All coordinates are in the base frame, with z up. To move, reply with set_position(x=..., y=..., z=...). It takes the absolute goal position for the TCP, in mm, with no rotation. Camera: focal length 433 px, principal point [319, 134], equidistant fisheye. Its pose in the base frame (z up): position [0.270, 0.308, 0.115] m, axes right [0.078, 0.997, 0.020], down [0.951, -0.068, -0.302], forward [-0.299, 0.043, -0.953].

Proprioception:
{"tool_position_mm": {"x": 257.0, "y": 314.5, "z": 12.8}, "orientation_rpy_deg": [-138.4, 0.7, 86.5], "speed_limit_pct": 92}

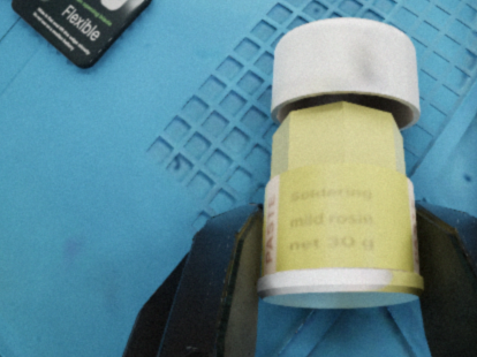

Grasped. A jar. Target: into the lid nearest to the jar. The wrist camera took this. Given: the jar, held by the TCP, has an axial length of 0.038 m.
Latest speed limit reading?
92%
